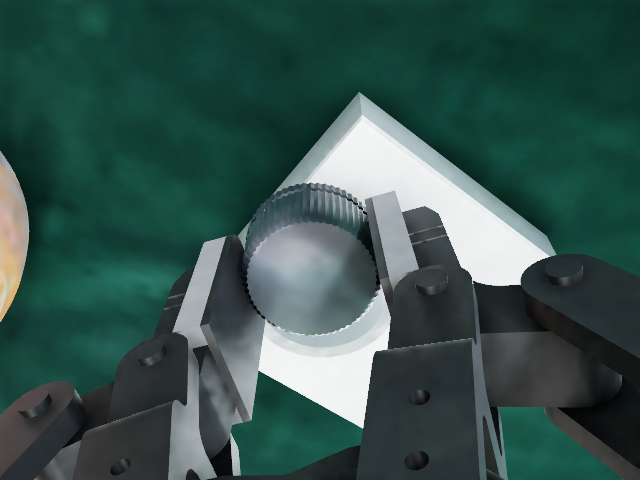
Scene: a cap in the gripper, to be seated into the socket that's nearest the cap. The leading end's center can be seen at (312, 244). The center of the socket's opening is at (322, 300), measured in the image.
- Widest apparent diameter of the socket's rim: 125 px
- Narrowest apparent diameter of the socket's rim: 99 px
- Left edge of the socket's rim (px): (259, 299)
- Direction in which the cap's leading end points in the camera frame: [0.00, -0.44, 0.90]
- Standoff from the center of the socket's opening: 3.5 mm
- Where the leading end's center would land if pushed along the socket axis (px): (312, 235)
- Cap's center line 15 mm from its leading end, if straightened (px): (311, 283)
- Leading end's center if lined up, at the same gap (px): (322, 309)

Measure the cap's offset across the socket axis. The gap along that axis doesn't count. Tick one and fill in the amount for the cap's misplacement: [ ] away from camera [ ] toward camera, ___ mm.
Toward camera, 18.7 mm

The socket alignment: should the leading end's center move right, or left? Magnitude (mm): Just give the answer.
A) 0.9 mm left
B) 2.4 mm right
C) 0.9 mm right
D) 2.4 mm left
B

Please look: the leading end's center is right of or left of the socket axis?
Left

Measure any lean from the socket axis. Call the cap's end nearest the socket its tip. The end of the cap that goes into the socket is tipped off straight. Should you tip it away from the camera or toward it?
toward

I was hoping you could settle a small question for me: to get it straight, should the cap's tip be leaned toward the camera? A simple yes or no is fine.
Yes
